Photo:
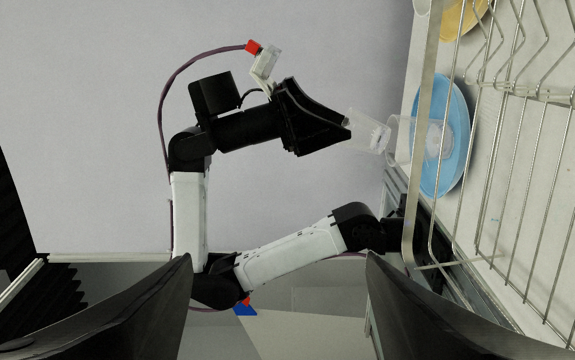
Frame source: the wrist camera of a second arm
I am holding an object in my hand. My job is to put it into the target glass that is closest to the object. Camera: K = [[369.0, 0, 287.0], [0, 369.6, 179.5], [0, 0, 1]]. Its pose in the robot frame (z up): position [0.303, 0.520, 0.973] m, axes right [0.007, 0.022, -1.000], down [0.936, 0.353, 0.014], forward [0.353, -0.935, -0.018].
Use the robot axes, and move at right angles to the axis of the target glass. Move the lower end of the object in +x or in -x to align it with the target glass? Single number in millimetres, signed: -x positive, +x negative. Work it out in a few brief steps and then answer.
Move down in the image ≈ -0.2 mm, along [0.97, 0.26, 0.00]
Move away from the camera ≈ -1.1 mm, along [0.26, -0.97, 0.00]
x: -0.2 × 0.97 + -1.1 × 0.26 = -0.5 mm
Final answer: 0.5

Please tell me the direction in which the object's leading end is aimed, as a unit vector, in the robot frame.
[0.33, 0.09, -0.94]

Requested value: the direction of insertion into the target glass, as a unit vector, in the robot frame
[0.00, 0.00, -1.00]

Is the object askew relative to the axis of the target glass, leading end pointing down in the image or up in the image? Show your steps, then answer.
Leading end at [384, 141]
50 mm back along its center line: [354, 130]
If it were straight, that would be at [352, 141]
The difference has a component of 11.1 px up in the image
At about 0.64 px/mm, that's 11.1 / 0.64 = 17.3 mm
Its tail end leans asin(17.3 / 50) = 20° that way, so its leading end points down in the image
Final answer: down

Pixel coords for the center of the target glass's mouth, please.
[391, 140]

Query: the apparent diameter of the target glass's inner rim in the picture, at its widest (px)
50 px

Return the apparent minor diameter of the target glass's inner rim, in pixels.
15 px

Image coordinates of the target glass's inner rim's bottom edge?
[391, 165]

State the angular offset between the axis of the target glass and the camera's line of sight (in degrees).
73 degrees

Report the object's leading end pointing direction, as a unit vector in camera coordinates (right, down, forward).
[0.94, 0.33, 0.05]

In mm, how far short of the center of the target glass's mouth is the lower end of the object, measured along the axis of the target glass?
11.2 mm

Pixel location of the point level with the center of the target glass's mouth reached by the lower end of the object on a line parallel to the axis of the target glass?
[391, 140]
